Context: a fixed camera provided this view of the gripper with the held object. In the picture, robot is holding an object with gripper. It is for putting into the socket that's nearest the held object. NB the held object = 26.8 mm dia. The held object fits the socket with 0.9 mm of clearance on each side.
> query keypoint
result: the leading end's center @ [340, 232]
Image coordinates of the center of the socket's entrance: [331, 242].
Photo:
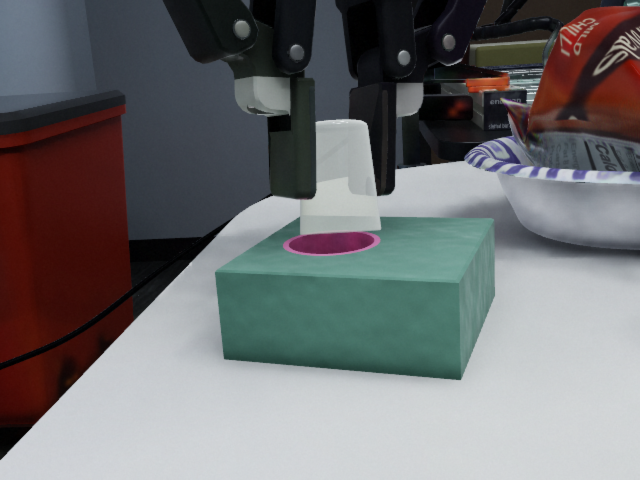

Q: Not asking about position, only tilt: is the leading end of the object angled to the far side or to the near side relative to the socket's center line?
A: near side
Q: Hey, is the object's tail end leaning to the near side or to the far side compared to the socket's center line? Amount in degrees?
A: far side, 13 degrees
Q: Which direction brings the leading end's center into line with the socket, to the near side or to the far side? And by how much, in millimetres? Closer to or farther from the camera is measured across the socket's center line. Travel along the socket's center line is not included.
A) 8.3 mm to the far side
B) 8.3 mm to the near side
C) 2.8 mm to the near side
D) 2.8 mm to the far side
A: D
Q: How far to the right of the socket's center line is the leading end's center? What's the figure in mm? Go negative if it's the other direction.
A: 3.2
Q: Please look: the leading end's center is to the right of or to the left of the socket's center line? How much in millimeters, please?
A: right, 3.2 mm
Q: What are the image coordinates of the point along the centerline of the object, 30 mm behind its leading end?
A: [335, 141]
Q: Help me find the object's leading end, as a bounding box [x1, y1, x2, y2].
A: [300, 229, 381, 234]
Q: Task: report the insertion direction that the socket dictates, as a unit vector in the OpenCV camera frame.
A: [0.06, 0.97, 0.25]
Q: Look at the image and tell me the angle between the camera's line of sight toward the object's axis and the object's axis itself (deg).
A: 89 degrees
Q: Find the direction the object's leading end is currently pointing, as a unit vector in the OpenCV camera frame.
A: [0.06, 1.00, 0.02]
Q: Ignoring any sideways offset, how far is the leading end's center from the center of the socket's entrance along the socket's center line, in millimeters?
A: 3.8 mm
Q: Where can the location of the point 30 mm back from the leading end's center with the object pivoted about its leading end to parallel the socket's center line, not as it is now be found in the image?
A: [335, 141]
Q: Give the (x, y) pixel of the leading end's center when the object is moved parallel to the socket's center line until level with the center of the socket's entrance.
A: [341, 243]
